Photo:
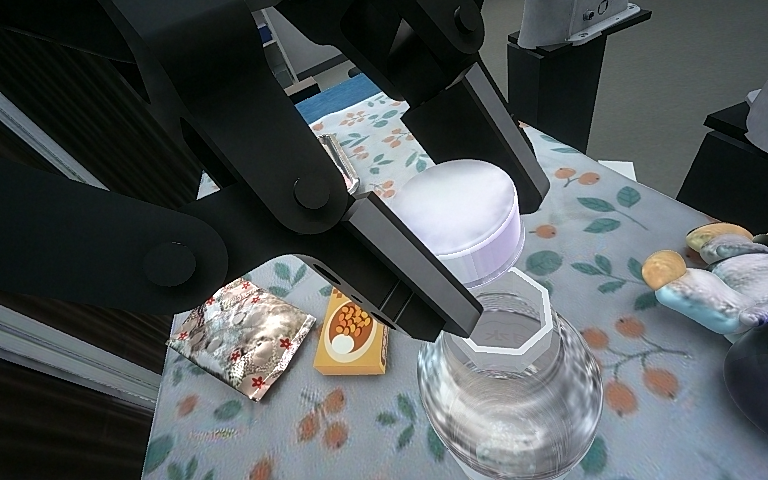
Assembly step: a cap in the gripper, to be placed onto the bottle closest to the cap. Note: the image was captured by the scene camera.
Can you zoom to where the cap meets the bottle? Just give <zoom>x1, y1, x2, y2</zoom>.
<zoom>360, 130, 620, 390</zoom>
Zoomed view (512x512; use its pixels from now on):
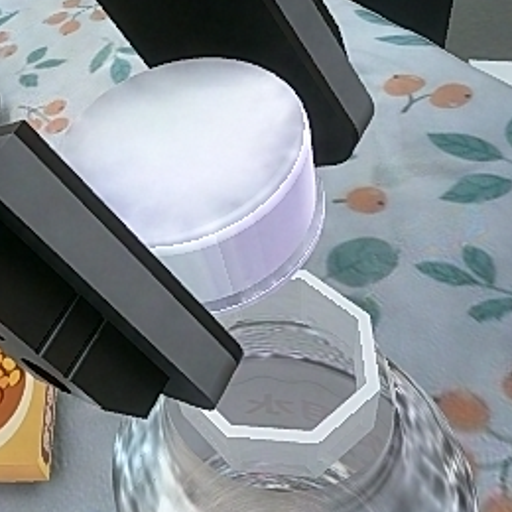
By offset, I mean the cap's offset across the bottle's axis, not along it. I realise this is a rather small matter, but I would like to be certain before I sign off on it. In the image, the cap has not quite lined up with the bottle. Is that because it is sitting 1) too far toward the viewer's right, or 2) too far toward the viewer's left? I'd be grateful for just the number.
2
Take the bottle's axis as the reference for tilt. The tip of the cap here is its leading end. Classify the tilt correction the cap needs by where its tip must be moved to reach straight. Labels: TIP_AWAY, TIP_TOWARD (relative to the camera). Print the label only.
TIP_TOWARD
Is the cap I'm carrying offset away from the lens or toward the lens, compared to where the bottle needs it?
It's offset away from the lens.
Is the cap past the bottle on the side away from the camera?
Yes
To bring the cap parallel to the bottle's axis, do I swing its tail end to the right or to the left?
right
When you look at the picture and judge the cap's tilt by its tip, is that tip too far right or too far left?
The tip is too far right.
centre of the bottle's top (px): [268, 346]
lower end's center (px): [192, 214]
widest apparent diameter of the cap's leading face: 250 px
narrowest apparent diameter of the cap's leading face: 189 px
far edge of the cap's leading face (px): [183, 131]
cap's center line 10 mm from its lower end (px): [174, 163]
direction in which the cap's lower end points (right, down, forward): [0.39, 0.60, 0.70]
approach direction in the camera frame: [0.29, 0.66, 0.69]
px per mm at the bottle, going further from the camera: 7.0
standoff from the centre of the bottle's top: 12 mm
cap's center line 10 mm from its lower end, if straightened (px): [182, 158]
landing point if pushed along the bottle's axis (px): [204, 271]
